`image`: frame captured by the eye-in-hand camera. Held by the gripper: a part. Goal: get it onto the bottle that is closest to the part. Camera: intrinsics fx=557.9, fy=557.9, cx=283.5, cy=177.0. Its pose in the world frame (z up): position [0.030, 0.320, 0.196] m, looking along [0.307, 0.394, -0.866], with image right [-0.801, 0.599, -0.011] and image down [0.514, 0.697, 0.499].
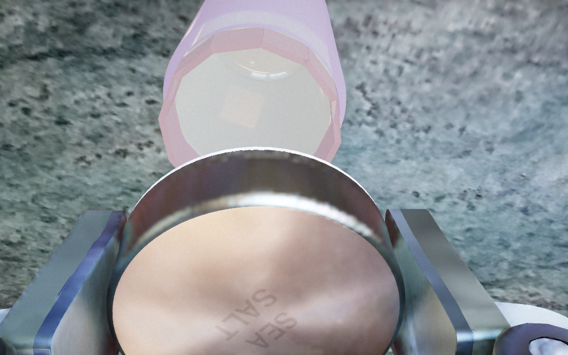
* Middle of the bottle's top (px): [250, 130]
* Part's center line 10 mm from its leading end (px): [257, 303]
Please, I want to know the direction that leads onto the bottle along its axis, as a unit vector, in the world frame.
[0.00, 0.00, -1.00]
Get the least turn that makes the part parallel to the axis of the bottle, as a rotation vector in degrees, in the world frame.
[4, 2, 0]
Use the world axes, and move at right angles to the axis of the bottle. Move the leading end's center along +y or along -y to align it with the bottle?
-y
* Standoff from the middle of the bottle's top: 32.1 mm
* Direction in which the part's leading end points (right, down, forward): [-0.06, -0.53, 0.84]
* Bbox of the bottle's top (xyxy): [160, 41, 341, 206]
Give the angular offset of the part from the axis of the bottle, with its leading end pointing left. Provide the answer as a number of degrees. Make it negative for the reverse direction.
4
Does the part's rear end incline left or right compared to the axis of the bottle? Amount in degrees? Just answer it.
Right, 4°
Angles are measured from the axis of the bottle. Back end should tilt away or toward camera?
toward
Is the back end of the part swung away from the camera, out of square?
Yes
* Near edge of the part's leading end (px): [272, 145]
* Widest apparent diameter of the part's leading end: 266 px
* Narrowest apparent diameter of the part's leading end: 205 px
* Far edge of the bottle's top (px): [242, 206]
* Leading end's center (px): [256, 260]
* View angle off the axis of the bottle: 25°
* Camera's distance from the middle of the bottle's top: 11.8 cm
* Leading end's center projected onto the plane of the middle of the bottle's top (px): [264, 168]
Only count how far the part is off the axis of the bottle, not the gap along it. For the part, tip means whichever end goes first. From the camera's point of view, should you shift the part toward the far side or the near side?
The near side
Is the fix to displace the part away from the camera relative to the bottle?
No
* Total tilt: 5°
